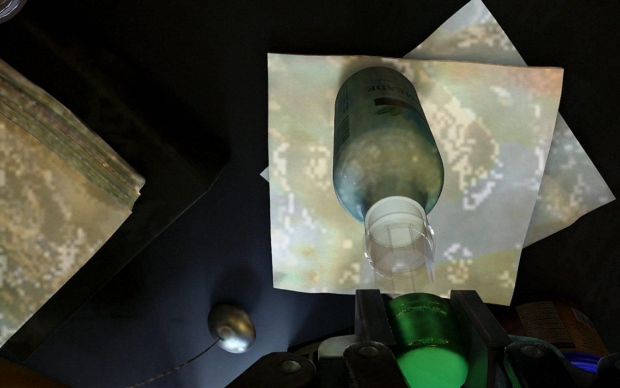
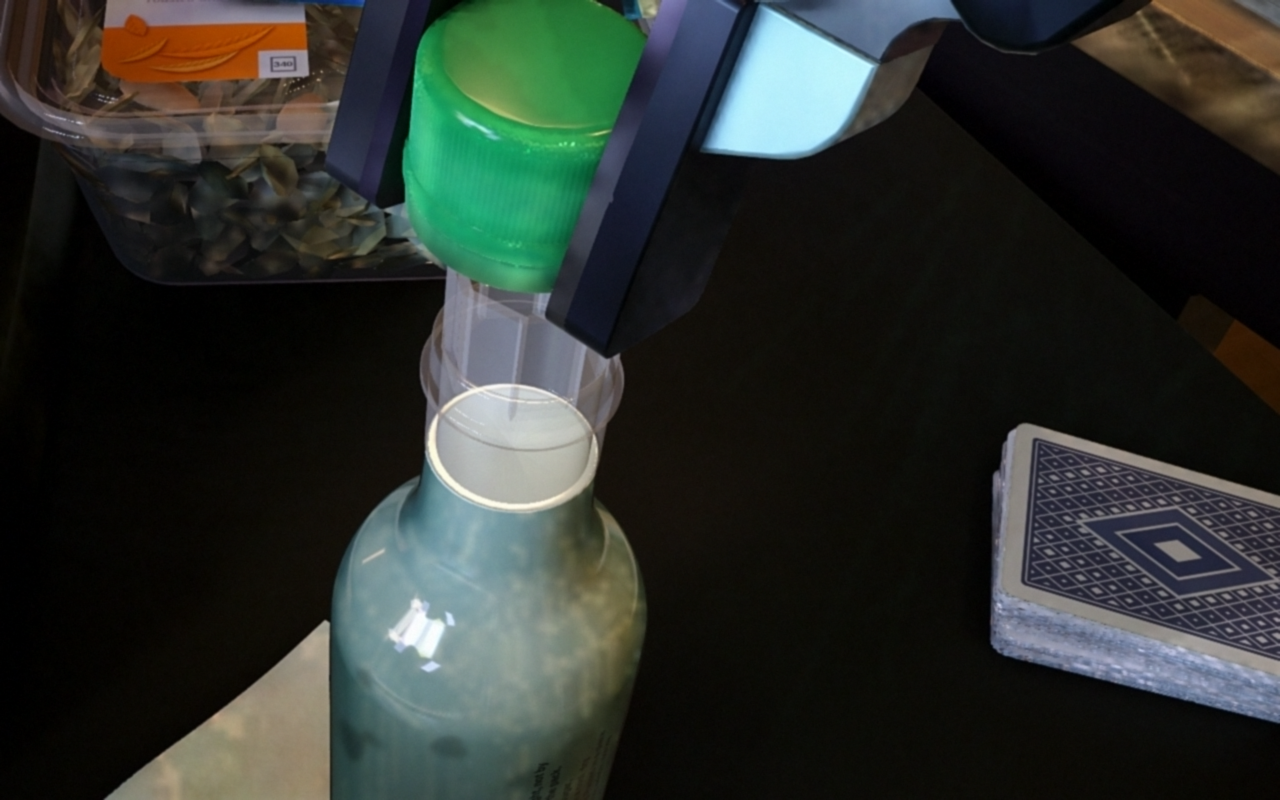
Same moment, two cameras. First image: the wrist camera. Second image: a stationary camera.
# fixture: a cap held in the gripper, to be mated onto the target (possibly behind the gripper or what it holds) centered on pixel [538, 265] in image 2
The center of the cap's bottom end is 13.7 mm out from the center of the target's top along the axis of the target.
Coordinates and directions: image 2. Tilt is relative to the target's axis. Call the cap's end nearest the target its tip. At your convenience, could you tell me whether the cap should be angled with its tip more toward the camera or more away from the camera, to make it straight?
Toward
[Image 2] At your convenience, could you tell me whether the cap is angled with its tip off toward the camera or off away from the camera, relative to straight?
Away
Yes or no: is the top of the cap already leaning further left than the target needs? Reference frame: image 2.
no
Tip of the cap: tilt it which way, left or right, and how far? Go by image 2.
1.8° to the right
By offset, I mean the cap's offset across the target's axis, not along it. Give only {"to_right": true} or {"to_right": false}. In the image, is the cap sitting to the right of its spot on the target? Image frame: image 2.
{"to_right": false}
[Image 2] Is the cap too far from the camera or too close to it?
Too close to the camera, by 7 mm.
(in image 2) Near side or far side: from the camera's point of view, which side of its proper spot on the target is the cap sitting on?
Near side
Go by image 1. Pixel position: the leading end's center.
(414, 322)
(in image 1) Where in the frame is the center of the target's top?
(404, 275)
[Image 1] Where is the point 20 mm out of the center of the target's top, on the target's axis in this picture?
(411, 318)
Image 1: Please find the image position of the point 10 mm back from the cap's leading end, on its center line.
(420, 347)
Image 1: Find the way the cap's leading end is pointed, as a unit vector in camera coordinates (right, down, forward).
[-0.02, -0.54, 0.84]
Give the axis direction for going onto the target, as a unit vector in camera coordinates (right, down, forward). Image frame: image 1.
[0.05, -0.49, 0.87]
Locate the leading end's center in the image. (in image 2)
(524, 208)
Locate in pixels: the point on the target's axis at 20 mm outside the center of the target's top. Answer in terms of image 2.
(557, 123)
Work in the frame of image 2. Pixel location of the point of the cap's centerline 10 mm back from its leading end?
(536, 136)
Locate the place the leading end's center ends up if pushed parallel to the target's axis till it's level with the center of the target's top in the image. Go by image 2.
(513, 304)
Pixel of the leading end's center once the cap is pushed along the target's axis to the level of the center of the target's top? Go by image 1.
(409, 292)
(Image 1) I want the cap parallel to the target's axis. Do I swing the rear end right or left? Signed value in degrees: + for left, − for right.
3.4
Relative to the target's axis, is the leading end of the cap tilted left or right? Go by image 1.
left
